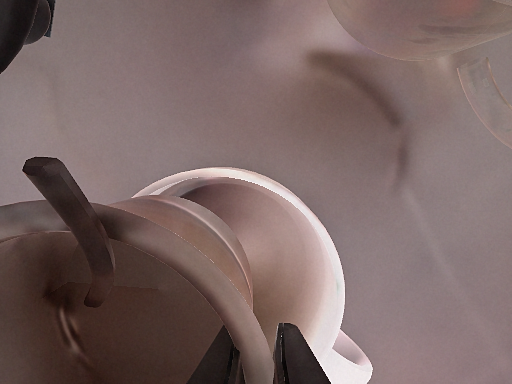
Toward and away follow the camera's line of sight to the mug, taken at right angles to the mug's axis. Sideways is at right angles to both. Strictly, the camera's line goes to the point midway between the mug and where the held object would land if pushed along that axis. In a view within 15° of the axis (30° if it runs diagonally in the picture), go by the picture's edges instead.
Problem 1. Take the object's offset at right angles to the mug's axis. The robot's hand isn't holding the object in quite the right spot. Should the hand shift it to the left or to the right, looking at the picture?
It should shift it to the right.
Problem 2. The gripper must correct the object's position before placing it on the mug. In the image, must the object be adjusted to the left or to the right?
To the right
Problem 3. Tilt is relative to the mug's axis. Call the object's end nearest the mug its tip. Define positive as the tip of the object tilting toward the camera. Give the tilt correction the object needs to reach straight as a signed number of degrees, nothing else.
4
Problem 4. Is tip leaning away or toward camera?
away
